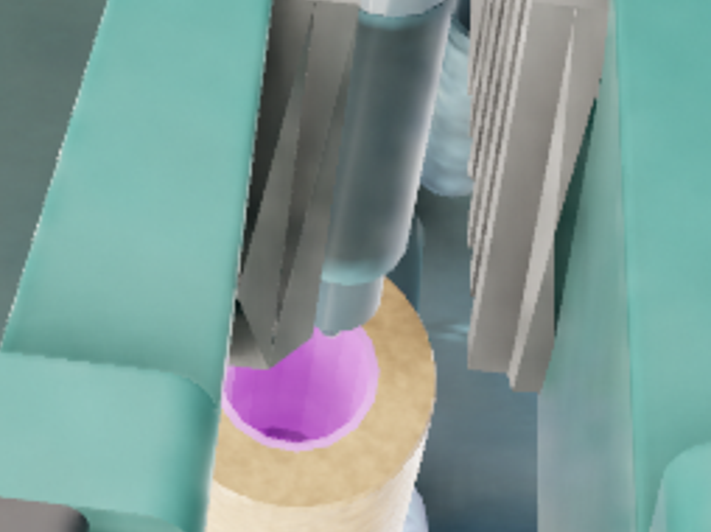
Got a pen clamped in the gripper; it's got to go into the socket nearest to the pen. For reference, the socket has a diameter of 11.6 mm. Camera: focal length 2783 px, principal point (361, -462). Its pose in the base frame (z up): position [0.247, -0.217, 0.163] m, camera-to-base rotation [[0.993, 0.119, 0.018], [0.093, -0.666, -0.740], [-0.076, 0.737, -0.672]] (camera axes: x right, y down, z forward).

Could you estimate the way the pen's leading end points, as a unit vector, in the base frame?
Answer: [0.00, -1.00, 0.08]

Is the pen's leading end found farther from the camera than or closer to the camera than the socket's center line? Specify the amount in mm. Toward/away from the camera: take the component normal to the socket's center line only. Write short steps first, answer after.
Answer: Leading end at (329, 331), socket at (295, 370)
Gap along the axis ≈ 6.3 mm
Pushed straight in, it lands at (322, 367)
Its miss has a component of 7.6 px farther from the camera
Scale that way ≈ 12.11 px/mm
Offset = 7.6 / 12.11 = 0.6 mm
=> Farther, 0.6 mm

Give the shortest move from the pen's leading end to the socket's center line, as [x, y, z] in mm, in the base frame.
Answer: [-2.1, 0.0, 0.5]

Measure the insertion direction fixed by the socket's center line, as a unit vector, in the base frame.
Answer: [0.00, -1.00, 0.00]

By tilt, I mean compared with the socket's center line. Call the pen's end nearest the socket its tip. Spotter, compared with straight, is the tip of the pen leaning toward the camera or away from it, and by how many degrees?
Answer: Toward the camera, 5°

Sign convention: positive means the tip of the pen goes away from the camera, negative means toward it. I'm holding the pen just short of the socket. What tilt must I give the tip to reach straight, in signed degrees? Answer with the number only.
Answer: 5

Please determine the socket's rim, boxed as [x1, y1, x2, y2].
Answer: [219, 300, 370, 443]

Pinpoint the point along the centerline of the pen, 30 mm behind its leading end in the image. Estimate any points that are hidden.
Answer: (368, 99)

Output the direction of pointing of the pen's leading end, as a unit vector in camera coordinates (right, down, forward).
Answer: [-0.10, 0.72, 0.68]

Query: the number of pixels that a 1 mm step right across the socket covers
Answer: 12.9

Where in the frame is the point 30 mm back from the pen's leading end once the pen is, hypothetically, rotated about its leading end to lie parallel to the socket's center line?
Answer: (366, 130)
